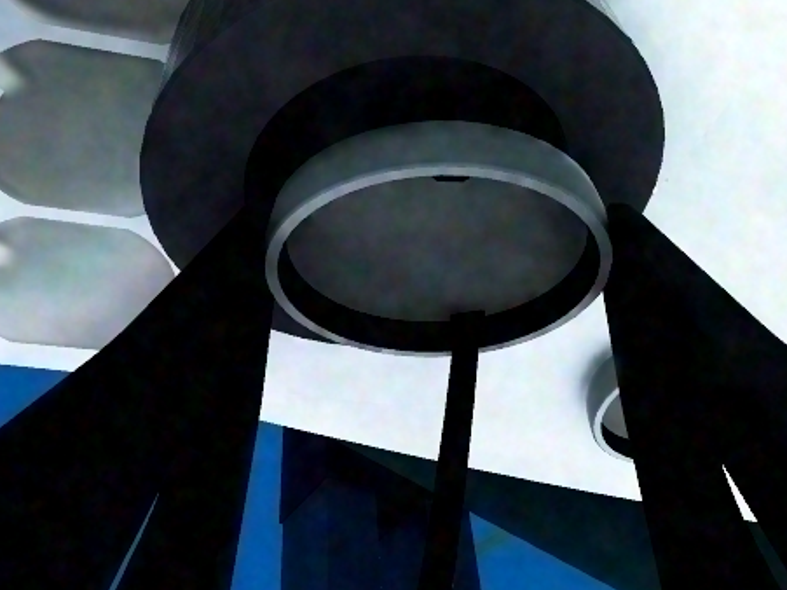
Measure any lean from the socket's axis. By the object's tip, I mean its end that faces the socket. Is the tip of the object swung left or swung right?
It's swung right.

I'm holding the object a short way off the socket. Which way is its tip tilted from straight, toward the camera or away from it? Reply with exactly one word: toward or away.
toward

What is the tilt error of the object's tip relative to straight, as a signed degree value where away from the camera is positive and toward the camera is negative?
-7°

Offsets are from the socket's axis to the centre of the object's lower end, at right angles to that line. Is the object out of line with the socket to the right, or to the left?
right

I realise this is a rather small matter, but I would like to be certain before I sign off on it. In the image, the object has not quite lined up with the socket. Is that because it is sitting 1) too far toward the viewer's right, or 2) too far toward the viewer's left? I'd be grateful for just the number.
1
